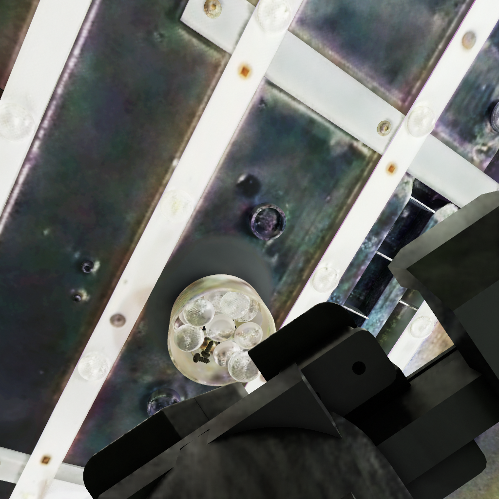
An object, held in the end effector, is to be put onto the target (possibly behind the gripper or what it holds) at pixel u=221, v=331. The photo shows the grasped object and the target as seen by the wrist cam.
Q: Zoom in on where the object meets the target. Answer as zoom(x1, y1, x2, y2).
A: zoom(180, 280, 290, 390)
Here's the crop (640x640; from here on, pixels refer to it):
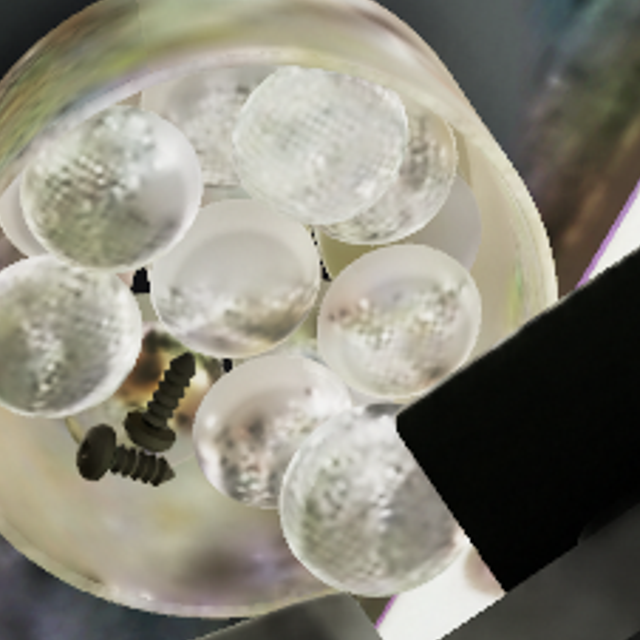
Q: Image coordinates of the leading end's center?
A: [380, 493]
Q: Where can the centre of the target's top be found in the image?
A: [240, 297]
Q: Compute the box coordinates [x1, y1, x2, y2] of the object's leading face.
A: [278, 399, 480, 585]
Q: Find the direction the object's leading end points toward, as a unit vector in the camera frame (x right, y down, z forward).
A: [-0.14, -0.20, 0.97]
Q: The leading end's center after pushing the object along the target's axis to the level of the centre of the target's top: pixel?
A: [318, 290]
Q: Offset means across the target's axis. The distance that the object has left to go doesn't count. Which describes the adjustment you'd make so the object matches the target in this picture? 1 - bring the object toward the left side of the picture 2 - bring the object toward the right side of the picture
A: 1
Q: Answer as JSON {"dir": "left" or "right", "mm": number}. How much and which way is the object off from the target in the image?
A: {"dir": "right", "mm": 6.9}
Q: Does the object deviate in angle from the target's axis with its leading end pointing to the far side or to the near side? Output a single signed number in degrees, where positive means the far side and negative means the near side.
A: +5.7
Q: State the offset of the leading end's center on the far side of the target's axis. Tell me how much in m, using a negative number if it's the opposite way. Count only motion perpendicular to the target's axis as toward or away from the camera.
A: +0.0016
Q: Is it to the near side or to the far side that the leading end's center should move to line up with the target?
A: near side
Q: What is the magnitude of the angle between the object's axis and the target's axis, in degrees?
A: 5.8
